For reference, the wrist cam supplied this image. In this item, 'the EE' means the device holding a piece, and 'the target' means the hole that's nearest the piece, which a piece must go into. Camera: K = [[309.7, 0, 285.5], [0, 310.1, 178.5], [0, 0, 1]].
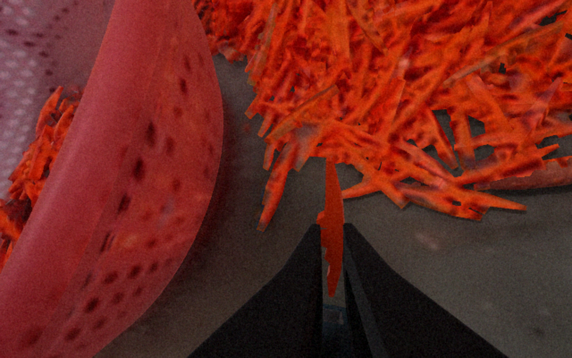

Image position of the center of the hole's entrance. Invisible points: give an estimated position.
[327, 314]
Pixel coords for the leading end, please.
[332, 291]
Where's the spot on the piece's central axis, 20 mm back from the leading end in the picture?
[332, 241]
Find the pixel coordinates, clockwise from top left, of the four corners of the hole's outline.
[312, 306], [340, 311], [342, 323], [312, 318]
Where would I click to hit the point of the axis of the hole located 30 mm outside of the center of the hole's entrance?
[341, 238]
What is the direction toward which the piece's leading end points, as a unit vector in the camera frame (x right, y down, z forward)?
[0.05, 0.94, 0.33]
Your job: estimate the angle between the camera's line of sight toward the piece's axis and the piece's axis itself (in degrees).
51
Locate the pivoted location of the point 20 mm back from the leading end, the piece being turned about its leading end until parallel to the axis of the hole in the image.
[342, 236]
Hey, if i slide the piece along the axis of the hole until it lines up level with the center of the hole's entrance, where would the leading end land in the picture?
[325, 325]
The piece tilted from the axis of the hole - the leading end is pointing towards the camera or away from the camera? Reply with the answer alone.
Away
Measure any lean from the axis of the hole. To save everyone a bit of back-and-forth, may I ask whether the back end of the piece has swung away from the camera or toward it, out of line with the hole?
Toward
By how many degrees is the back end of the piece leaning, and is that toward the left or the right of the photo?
8°, toward the left.
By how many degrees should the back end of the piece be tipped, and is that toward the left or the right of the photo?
8°, toward the right.
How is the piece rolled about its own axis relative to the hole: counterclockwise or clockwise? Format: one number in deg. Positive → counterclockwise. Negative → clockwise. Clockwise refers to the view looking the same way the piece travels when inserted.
-7
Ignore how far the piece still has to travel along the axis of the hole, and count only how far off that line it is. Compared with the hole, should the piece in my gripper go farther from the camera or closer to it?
It should go farther from the camera.
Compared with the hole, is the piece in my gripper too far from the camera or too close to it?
It's too close to the camera.
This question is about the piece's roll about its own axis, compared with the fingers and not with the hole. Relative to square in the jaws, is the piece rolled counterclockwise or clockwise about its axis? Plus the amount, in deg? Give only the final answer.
6° clockwise
